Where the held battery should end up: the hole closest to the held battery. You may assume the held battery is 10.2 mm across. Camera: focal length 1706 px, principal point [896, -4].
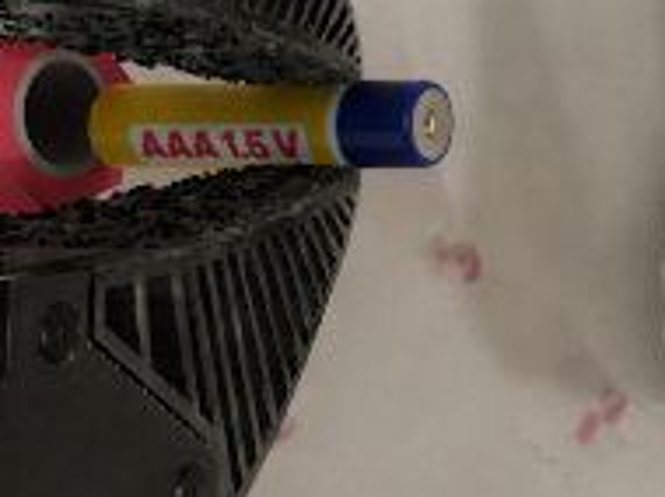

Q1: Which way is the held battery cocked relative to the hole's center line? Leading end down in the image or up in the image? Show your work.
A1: Leading end at [115, 125]
30 mm back along its center line: [329, 124]
If it were straight, that would be at [329, 108]
The difference has a component of 15.6 px down in the image
At about 8.65 px/mm, that's 15.6 / 8.65 = 1.8 mm
Its back end leans asin(1.8 / 30) = 3° that way, so its leading end points up in the image
Answer: up
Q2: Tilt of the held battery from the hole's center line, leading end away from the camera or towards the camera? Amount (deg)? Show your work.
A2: Leading end at [115, 125]
30 mm back along its center line: [329, 124]
If it were straight, that would be at [329, 108]
The difference has a component of 0.4 px towards the camera
At about 5.23 px/mm, that's 0.4 / 5.23 = 0.1 mm
Its back end leans asin(0.1 / 30) = 0° that way
Answer: 0°
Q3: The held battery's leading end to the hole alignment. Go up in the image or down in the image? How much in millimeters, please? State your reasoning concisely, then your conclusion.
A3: Leading end at [115, 125], hole at [64, 113]
Gap along the axis ≈ 3.9 mm
Pushed straight in, it lands at [88, 127]
Its miss has a component of 15.7 px down in the image
Scale that way ≈ 8.32 px/mm
Offset = 15.7 / 8.32 = 1.9 mm
Answer: 1.9 mm up
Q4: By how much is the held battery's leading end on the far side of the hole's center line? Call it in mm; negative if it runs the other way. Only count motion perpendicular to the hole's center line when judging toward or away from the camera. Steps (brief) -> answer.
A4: Leading end at [115, 125], hole at [64, 113]
Gap along the axis ≈ 3.9 mm
Pushed straight in, it lands at [88, 127]
Its miss has a component of 23.0 px away from the camera
Scale that way ≈ 6.21 px/mm
Offset = 23.0 / 6.21 = 3.7 mm
Answer: 3.7
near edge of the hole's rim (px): [23, 116]
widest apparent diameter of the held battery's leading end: 85 px
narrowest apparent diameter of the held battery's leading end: 61 px
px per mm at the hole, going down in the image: 8.4
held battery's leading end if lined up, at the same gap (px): [91, 111]
